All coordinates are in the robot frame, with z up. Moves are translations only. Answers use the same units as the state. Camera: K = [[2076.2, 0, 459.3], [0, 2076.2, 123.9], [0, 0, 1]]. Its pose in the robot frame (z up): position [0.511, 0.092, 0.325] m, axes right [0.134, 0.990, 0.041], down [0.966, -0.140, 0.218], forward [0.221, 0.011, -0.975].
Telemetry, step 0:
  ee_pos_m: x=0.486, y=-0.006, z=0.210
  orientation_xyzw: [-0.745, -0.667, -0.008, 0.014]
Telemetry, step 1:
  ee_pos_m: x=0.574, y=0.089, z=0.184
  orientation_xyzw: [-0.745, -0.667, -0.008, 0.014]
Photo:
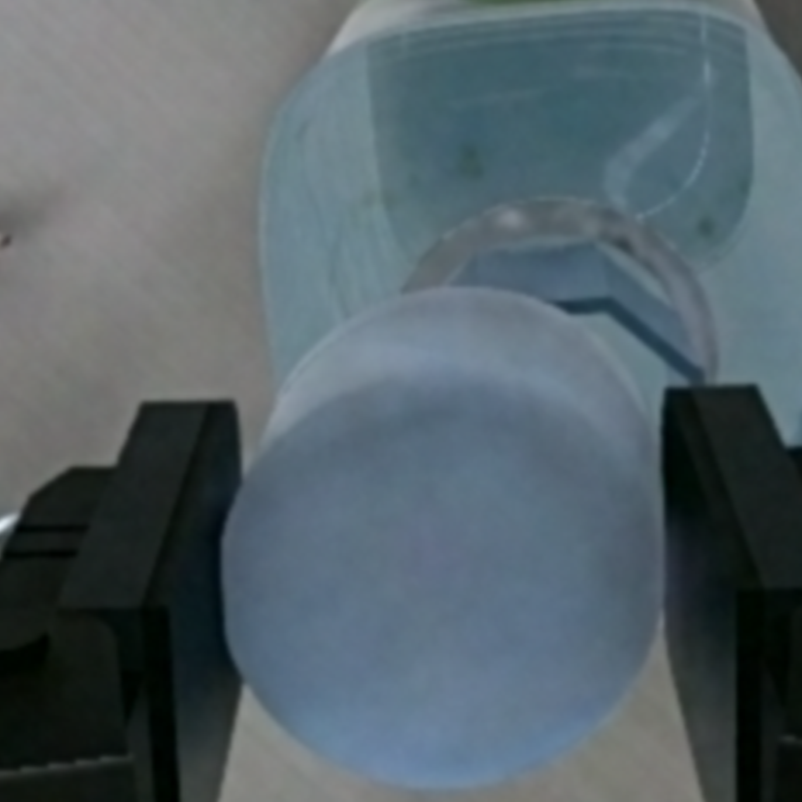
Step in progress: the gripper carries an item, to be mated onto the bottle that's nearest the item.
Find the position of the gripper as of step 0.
x=0.486, y=-0.006, z=0.210

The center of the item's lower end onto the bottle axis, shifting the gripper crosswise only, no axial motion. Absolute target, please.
x=0.577, y=0.098, z=0.184

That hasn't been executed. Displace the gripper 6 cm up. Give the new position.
x=0.574, y=0.089, z=0.244
